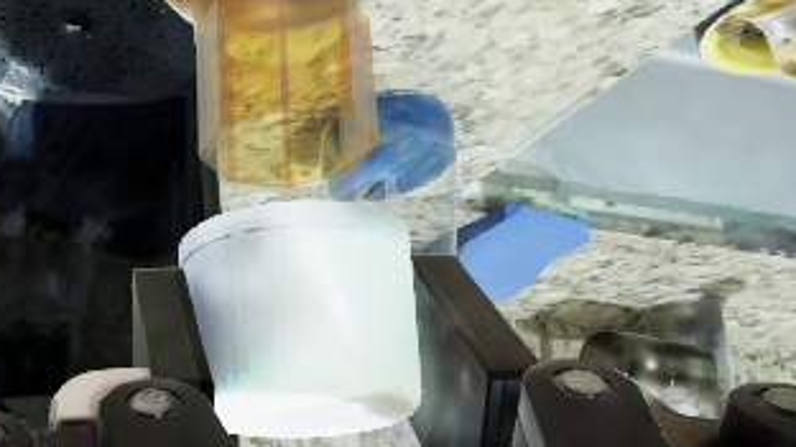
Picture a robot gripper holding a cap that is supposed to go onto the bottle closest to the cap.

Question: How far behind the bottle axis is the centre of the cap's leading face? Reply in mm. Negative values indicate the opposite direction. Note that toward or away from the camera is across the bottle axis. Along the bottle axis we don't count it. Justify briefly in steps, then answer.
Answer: Leading end at x=291, y=244, bottle at x=287, y=150
Gap along the axis ≈ 19.0 mm
Pushed straight on, it lands at x=285, y=124
Its miss has a component of 25.9 px toward the viewer
Scale that way ≈ 3.18 px/mm
Offset = 25.9 / 3.18 = 8.1 mm
=> -8.1
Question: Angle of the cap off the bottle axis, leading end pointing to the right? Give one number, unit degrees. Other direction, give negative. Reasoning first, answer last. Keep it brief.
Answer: Leading end at x=291, y=244
20 mm back along its center line: x=296, y=381
If it were straight, that would be at x=297, y=381
The difference has a component of 1.1 px to the left
At about 7.54 px/mm, that's 1.1 / 7.54 = 0.1 mm
Its rear end leans asin(0.1 / 20) = 0° that way
=> 0
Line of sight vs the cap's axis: 68 degrees
